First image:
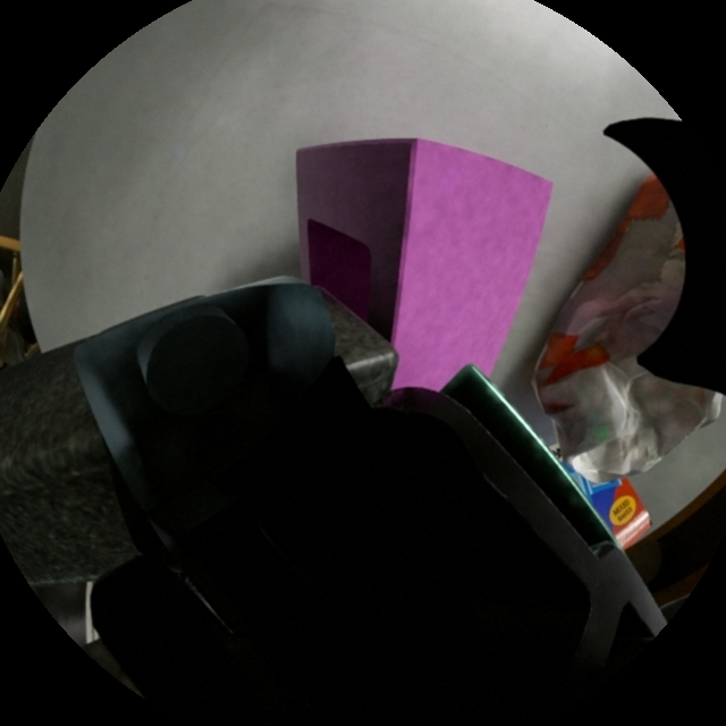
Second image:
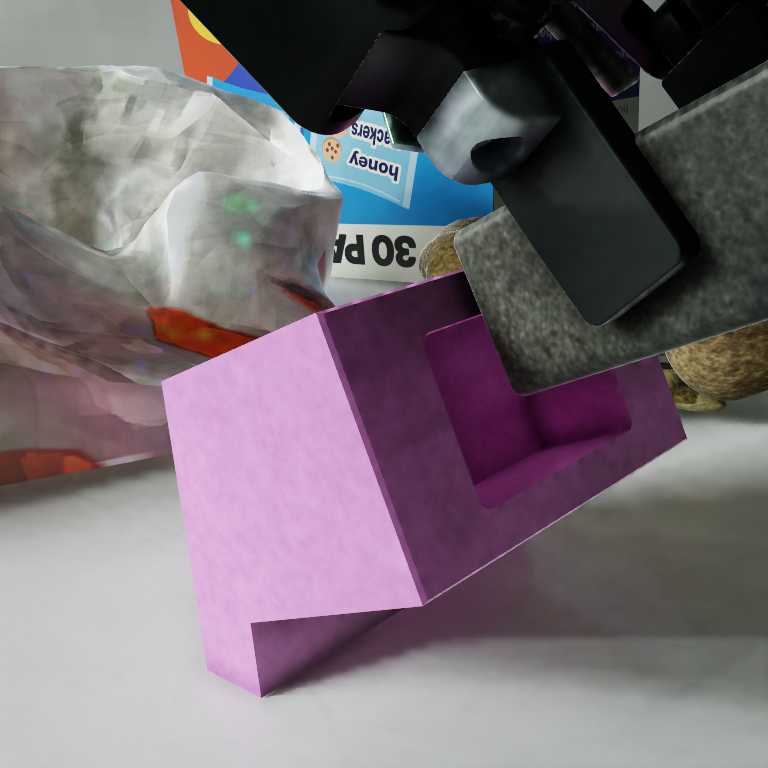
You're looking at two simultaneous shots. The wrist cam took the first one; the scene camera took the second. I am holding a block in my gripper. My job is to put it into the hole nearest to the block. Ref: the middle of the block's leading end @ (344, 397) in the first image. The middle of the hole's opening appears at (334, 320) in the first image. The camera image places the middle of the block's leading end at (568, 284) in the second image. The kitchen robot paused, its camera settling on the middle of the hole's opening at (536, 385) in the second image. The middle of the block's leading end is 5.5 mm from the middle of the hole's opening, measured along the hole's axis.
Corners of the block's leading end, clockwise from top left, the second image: (445, 237), (617, 184), (673, 325), (510, 400)
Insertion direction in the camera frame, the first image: [0.85, -0.32, 0.41]
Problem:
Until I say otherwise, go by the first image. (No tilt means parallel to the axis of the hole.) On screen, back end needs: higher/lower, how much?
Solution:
Lower, 4°
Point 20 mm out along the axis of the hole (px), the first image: (263, 343)
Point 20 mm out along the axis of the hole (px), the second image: (624, 360)
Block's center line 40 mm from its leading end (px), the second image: (740, 211)
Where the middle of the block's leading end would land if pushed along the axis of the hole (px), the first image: (363, 390)
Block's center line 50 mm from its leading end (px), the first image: (148, 461)
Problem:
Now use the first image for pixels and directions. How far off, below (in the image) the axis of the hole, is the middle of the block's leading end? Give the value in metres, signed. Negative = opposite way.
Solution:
0.0199
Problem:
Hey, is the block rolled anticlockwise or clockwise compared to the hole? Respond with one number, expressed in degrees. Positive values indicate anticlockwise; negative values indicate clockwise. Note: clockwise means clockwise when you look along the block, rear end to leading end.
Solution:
1
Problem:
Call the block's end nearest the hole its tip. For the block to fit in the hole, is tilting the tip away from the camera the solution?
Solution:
No
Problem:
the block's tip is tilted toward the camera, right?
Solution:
no
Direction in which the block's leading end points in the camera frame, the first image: [0.82, -0.24, 0.51]
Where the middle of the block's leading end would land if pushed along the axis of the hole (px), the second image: (545, 292)
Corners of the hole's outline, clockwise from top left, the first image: (307, 216), (371, 247), (362, 420), (316, 357)
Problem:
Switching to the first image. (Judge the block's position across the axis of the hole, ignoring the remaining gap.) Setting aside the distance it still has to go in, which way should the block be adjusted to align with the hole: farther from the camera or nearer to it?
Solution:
Farther
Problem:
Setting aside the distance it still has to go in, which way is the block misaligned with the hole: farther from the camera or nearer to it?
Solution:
Nearer
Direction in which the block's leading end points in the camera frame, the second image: [-0.55, 0.22, 0.81]
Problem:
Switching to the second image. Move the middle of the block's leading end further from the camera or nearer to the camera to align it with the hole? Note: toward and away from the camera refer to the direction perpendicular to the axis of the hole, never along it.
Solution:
Nearer
